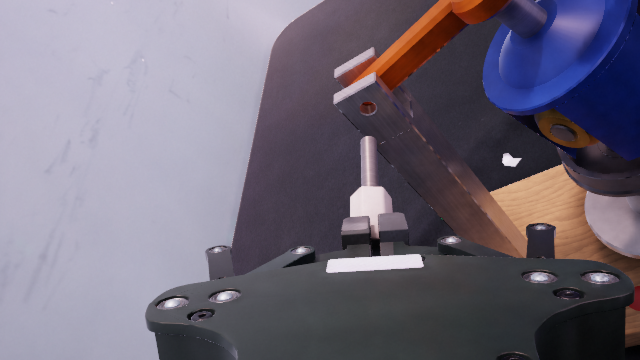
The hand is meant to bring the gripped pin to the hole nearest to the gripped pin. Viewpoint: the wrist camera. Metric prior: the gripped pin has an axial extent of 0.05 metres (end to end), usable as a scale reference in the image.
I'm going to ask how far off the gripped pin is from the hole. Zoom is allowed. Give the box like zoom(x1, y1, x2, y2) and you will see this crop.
zoom(310, 60, 440, 190)
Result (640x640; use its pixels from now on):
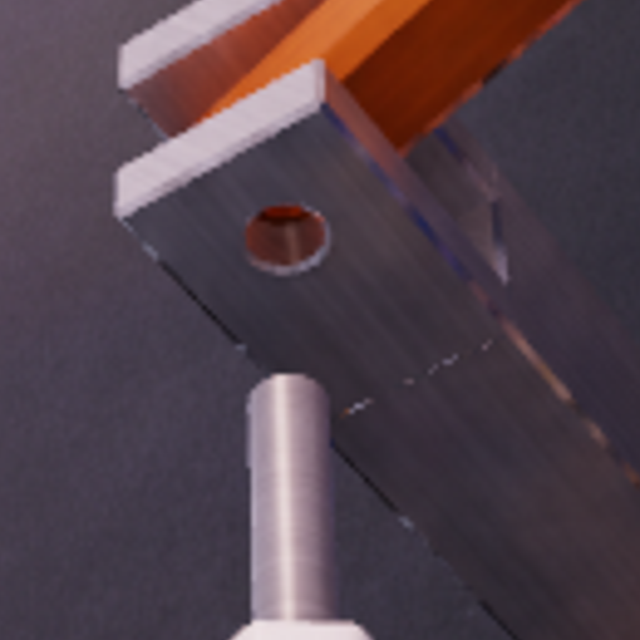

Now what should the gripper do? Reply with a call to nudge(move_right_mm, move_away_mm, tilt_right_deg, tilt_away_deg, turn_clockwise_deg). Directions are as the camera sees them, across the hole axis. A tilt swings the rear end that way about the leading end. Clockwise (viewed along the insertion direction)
nudge(0.1, 0.2, 0, 1, 0)

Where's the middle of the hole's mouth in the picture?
(285, 237)

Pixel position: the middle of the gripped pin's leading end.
(288, 394)

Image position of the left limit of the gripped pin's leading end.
(248, 396)

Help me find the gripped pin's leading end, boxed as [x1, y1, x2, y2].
[248, 365, 327, 422]

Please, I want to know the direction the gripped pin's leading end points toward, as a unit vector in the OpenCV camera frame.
[0.04, -0.74, 0.67]

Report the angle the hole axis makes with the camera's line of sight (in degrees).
41°

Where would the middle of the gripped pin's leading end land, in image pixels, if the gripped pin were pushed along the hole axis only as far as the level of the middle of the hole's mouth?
(283, 236)
